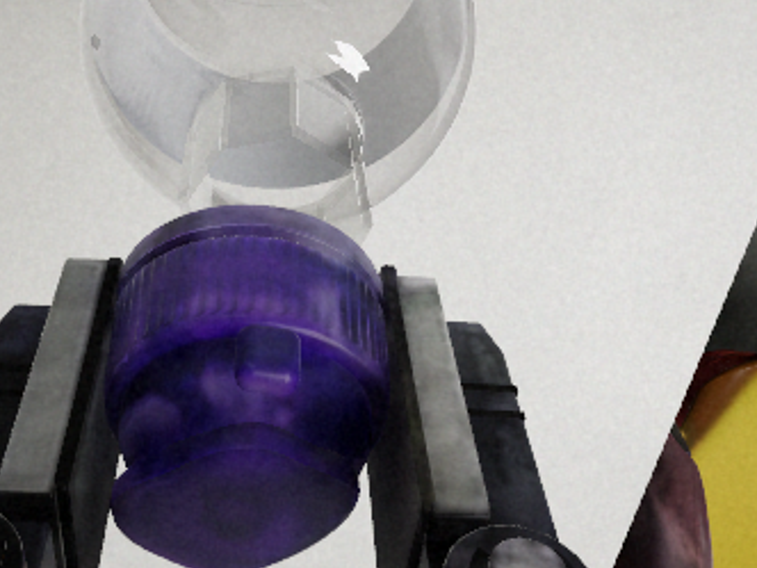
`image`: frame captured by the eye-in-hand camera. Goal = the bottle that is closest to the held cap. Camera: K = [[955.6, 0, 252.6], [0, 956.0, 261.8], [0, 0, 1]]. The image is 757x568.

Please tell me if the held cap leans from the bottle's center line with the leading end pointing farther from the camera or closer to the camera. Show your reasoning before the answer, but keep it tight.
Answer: Leading end at [249, 305]
20 mm back along its center line: [243, 445]
If it were straight, that would be at [245, 428]
The difference has a component of 19.5 px farther from the camera
At about 6.83 px/mm, that's 19.5 / 6.83 = 2.9 mm
Its rear end leans asin(2.9 / 20) = 8° that way, so its leading end points closer to the camera
So: closer
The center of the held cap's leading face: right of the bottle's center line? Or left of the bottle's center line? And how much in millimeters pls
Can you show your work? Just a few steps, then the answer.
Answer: Leading end at [249, 305], bottle at [276, 214]
Gap along the axis ≈ 19.5 mm
Pushed straight on, it lands at [252, 215]
Its miss has a component of 23.1 px left
Scale that way ≈ 7.39 px/mm
Offset = 23.1 / 7.39 = 3.1 mm
So: left, 3.1 mm
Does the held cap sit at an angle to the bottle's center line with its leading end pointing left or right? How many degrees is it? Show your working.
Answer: Leading end at [249, 305]
20 mm back along its center line: [243, 445]
If it were straight, that would be at [245, 428]
The difference has a component of 1.5 px left
At about 9.72 px/mm, that's 1.5 / 9.72 = 0.2 mm
Its rear end leans asin(0.2 / 20) = 1° that way, so its leading end points right
So: right, 1°
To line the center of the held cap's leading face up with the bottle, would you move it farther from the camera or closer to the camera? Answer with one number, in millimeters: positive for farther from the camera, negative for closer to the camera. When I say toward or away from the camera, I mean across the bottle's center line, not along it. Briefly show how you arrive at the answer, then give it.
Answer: Leading end at [249, 305], bottle at [276, 214]
Gap along the axis ≈ 19.5 mm
Pushed straight on, it lands at [252, 215]
Its miss has a component of 1.6 px farther from the camera
Scale that way ≈ 6.2 px/mm
Offset = 1.6 / 6.2 = 0.3 mm
So: -0.3
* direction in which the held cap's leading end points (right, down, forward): [0.03, -0.70, 0.72]
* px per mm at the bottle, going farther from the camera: 6.2
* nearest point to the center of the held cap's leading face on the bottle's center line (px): [275, 304]
